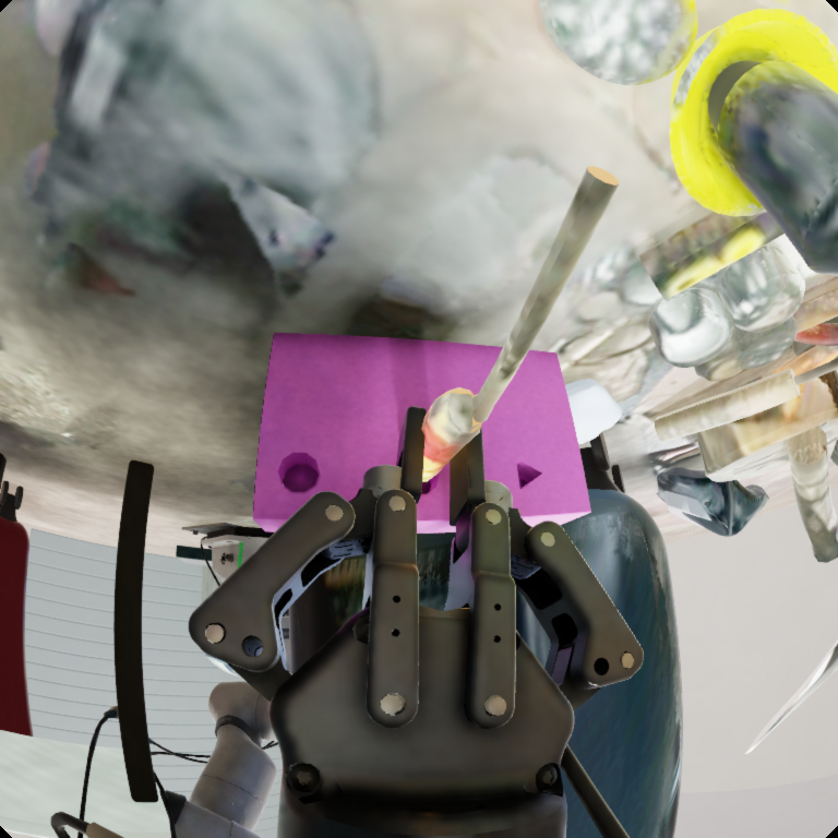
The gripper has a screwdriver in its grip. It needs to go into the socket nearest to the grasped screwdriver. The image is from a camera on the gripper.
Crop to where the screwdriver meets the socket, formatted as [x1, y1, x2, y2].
[360, 380, 520, 540]
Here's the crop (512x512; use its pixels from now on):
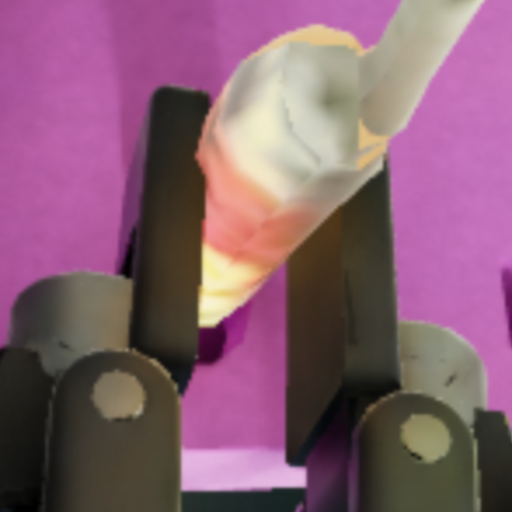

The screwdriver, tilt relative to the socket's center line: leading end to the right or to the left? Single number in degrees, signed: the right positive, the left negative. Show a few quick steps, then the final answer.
Leading end at (193, 269)
50 mm back along its center line: (267, 152)
If it were straight, that would be at (280, 127)
The difference has a component of 13.4 px to the left
At about 8.49 px/mm, that's 13.4 / 8.49 = 1.6 mm
Its tail end leans asin(1.6 / 50) = 2° that way, so its leading end points to the right
Answer: 2

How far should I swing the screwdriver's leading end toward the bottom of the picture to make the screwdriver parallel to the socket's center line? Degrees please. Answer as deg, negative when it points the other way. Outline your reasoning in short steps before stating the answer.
Leading end at (193, 269)
50 mm back along its center line: (267, 152)
If it were straight, that would be at (280, 127)
The difference has a component of 25.4 px toward the bottom of the picture
At about 7.94 px/mm, that's 25.4 / 7.94 = 3.2 mm
Its tail end leans asin(3.2 / 50) = 4° that way, so its leading end points toward the top of the picture
Answer: 4

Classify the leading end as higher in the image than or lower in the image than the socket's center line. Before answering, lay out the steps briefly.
Leading end at (193, 269), socket at (188, 302)
Gap along the axis ≈ 2.0 mm
Pushed straight in, it lands at (191, 273)
Its miss has a component of 28.9 px toward the top of the picture
Scale that way ≈ 6.29 px/mm
Offset = 28.9 / 6.29 = 4.6 mm
Answer: Higher

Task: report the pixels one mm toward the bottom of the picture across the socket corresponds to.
6.3

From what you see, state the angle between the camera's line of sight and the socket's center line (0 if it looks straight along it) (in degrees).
21
